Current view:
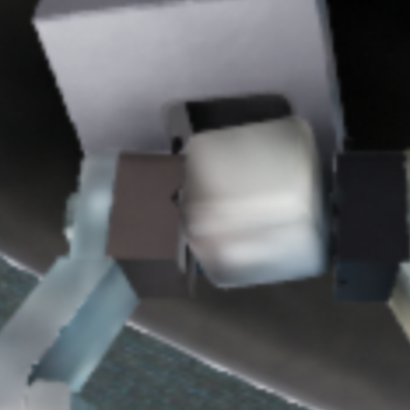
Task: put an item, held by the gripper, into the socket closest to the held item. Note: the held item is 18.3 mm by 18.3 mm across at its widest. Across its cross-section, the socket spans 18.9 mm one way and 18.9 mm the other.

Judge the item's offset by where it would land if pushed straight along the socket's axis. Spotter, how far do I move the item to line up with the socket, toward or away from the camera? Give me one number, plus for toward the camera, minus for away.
-2.2 mm

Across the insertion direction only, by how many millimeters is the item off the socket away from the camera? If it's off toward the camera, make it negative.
-2.2 mm

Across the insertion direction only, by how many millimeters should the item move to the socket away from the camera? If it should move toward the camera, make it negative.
+2.2 mm

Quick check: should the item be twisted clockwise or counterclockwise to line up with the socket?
clockwise

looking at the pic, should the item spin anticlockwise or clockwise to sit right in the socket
clockwise

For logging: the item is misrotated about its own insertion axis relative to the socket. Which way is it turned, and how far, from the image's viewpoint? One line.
counterclockwise 6.3 degrees

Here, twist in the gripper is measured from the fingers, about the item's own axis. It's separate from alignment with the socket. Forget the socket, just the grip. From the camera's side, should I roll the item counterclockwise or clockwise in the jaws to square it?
clockwise

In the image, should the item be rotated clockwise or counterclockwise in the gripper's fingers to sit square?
clockwise

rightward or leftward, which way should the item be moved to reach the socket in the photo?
leftward

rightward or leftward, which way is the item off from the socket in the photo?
rightward

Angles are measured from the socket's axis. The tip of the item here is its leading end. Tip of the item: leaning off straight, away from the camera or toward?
Toward

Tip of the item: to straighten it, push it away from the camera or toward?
Away

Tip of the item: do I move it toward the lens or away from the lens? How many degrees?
Away from the lens, 3.7°
